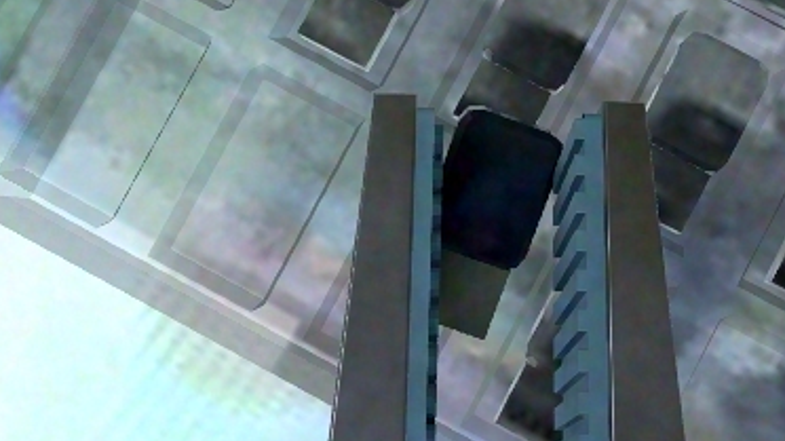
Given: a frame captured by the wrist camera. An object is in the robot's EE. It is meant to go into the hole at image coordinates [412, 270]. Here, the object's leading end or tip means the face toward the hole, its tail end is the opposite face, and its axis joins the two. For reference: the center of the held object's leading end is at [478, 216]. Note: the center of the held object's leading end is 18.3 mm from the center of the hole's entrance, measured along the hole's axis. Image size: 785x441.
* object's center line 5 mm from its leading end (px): [479, 223]
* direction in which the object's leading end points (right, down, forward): [-0.01, -0.15, 0.99]
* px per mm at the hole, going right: 6.5
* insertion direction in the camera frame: [0.02, 0.08, 1.00]
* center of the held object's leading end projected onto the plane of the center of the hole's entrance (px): [478, 219]
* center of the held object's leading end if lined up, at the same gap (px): [403, 273]
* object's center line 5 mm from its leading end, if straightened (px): [478, 215]
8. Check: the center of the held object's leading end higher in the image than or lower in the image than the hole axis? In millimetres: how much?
7.8 mm higher
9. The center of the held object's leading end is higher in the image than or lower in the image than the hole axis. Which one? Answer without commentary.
higher
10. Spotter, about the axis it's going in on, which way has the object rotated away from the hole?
Counterclockwise
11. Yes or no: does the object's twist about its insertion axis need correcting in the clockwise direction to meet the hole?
Yes
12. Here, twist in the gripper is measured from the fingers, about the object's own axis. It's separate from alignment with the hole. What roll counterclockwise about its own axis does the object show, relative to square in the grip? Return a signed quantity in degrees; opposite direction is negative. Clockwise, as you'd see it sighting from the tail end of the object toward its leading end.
-18
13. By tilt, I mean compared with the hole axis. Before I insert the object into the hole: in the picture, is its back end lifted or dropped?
Dropped
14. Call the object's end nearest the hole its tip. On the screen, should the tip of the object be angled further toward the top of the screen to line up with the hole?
No
